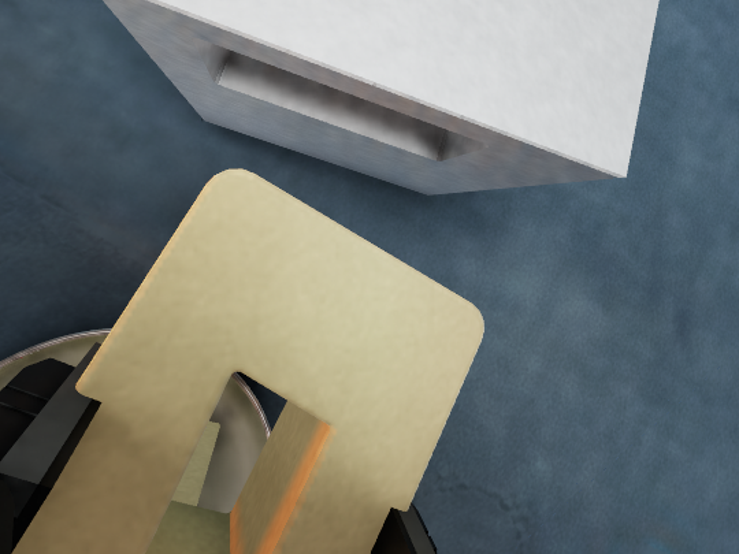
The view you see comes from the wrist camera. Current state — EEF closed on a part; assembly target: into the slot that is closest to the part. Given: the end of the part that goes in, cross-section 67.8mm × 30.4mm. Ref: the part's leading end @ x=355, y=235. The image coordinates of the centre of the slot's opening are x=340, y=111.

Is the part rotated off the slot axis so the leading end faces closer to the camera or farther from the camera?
Farther
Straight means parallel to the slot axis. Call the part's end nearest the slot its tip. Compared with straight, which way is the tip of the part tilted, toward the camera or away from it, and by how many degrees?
Away from the camera, 2°
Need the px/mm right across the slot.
3.9
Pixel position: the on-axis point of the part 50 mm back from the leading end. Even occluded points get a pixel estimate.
x=233, y=445
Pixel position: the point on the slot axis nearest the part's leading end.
x=305, y=219
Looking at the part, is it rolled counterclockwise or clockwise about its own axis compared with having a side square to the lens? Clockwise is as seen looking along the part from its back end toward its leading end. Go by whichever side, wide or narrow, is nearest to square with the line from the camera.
Clockwise
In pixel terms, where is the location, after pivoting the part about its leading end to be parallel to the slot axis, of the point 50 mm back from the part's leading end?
x=286, y=463
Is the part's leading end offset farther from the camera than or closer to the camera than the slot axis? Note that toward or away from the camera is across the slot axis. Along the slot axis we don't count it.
Closer
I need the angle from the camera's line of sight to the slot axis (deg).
75 degrees
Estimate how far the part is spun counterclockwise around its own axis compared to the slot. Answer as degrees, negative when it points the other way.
-8
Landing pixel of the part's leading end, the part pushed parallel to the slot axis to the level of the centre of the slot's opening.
x=390, y=121
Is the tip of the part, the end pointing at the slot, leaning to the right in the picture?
Yes
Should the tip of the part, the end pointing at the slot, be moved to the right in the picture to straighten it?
No
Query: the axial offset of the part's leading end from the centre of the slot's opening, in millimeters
29 mm
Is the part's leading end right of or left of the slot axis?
Right
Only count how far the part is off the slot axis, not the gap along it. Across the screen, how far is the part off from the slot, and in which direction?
13 mm to the right
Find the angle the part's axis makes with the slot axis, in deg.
14 degrees
